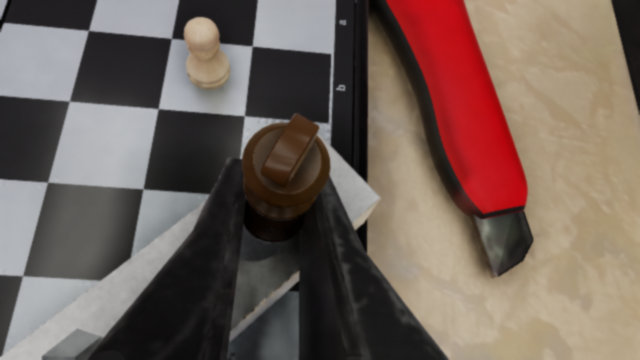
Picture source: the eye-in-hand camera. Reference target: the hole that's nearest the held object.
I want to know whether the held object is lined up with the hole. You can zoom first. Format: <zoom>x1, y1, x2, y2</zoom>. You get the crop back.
<zoom>110, 70, 400, 360</zoom>
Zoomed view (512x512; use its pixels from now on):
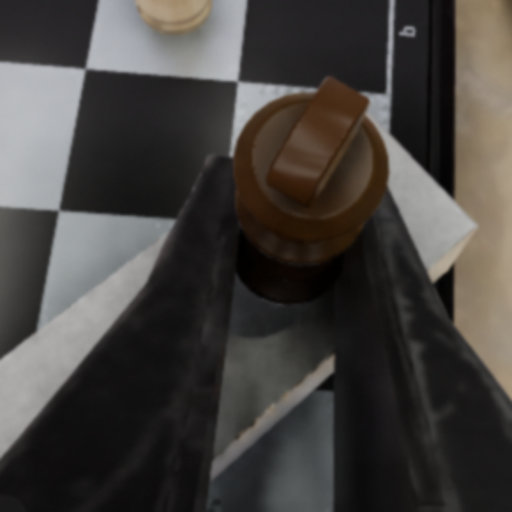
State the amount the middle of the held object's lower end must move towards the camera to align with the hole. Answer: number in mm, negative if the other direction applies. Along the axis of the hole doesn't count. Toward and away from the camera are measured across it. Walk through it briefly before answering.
Bottom at [287, 251], hole at [254, 276]
Gap along the axis ≈ 3.3 mm
Pushed straight in, it lands at [287, 257]
Its miss has a component of 17.5 px away from the camera
Scale that way ≈ 6.0 px/mm
Offset = 17.5 / 6.0 = 2.9 mm
Answer: 2.9
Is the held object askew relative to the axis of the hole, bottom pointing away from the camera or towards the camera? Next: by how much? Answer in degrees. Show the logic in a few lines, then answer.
Bottom at [287, 251]
50 mm back along its center line: [317, 145]
If it were straight, that would be at [292, 109]
The difference has a component of 35.5 px towards the camera
At about 8.91 px/mm, that's 35.5 / 8.91 = 4.0 mm
Its top leans asin(4.0 / 50) = 5° that way, so its bottom points away from the camera
Answer: 5° away
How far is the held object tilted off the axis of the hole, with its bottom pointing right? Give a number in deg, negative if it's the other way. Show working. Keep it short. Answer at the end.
Bottom at [287, 251]
50 mm back along its center line: [317, 145]
If it were straight, that would be at [292, 109]
The difference has a component of 23.3 px right
At about 9.84 px/mm, that's 23.3 / 9.84 = 2.4 mm
Its top leans asin(2.4 / 50) = 3° that way, so its bottom points left
Answer: -3
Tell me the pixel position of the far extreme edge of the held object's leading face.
[286, 198]
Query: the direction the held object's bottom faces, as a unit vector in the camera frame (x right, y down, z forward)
[-0.15, 0.28, 0.95]
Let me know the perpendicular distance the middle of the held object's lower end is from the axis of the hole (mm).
6.1
